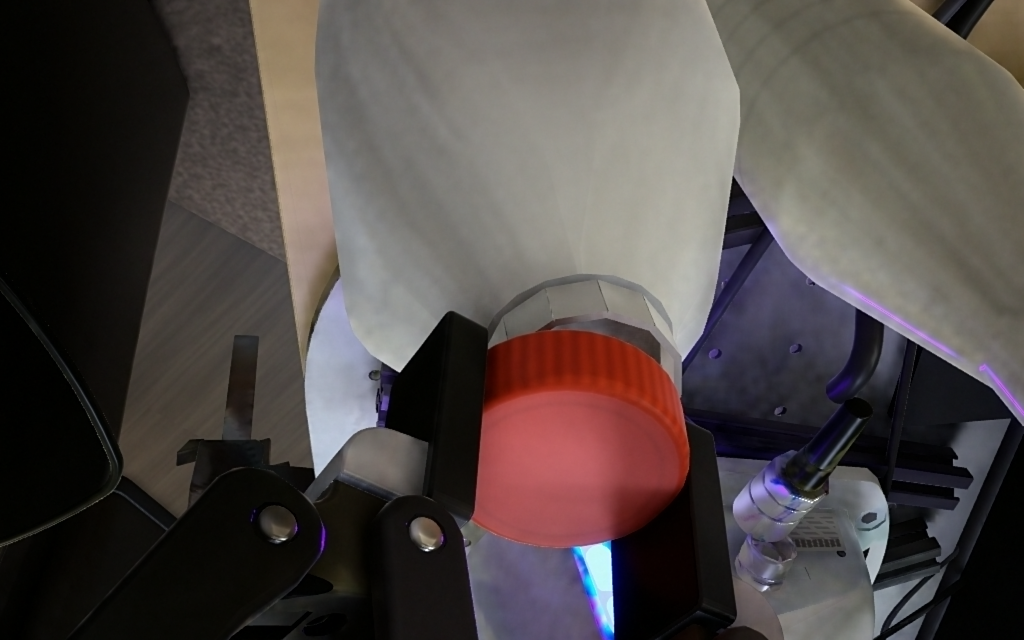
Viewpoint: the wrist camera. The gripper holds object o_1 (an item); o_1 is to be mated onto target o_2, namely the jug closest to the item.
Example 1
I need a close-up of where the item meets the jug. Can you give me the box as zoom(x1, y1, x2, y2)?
zoom(320, 120, 770, 570)
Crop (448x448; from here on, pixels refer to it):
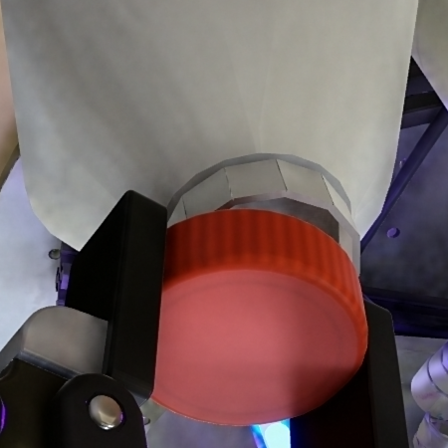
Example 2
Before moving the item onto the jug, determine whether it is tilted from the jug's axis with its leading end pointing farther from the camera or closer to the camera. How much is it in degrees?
closer, 1°
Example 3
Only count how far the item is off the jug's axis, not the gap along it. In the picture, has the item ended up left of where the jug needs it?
Yes
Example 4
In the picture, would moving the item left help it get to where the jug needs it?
No
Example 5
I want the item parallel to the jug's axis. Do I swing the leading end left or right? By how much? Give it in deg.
left, 9°
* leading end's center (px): (240, 294)
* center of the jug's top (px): (265, 271)
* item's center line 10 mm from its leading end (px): (241, 338)
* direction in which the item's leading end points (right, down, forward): [0.01, -0.64, 0.77]
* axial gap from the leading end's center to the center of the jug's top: 5 mm
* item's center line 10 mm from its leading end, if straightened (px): (250, 335)
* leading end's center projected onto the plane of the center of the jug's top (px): (235, 276)
